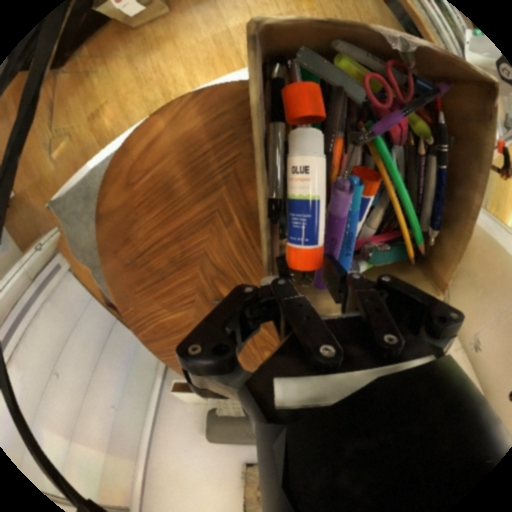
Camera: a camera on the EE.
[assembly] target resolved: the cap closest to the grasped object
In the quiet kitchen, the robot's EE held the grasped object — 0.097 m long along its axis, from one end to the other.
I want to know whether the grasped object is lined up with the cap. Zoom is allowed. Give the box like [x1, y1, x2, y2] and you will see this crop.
[210, 80, 380, 250]
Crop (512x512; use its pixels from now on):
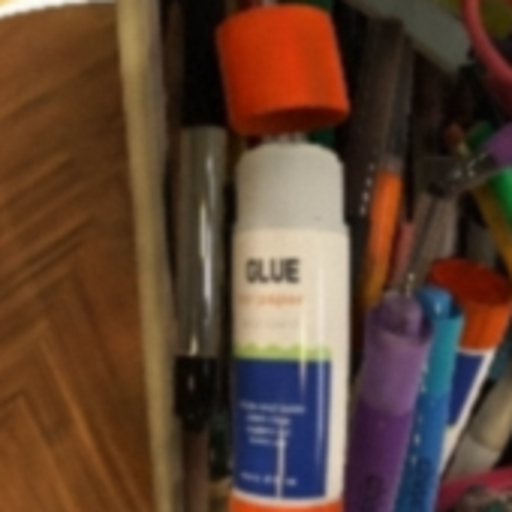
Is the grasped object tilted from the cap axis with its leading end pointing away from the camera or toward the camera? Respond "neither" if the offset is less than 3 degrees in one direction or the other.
away
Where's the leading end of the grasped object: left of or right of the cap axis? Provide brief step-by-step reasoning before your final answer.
Leading end at [288, 154], cap at [290, 121]
Gap along the axis ≈ 7.9 mm
Pushed straight in, it lands at [282, 122]
Its miss has a component of 8.2 px left
Scale that way ≈ 4.32 px/mm
Offset = 8.2 / 4.32 = 1.9 mm
So: left
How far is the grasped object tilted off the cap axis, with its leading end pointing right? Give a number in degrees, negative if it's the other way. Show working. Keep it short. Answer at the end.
Leading end at [288, 154]
50 mm back along its center line: [294, 366]
If it were straight, that would be at [318, 363]
The difference has a component of 23.9 px left
At about 4.28 px/mm, that's 23.9 / 4.28 = 5.6 mm
Its tail end leans asin(5.6 / 50) = 6° that way, so its leading end points right
So: 6
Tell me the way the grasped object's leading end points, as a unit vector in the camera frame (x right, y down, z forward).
[-0.03, -0.96, -0.27]
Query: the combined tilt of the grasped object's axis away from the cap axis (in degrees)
8 degrees
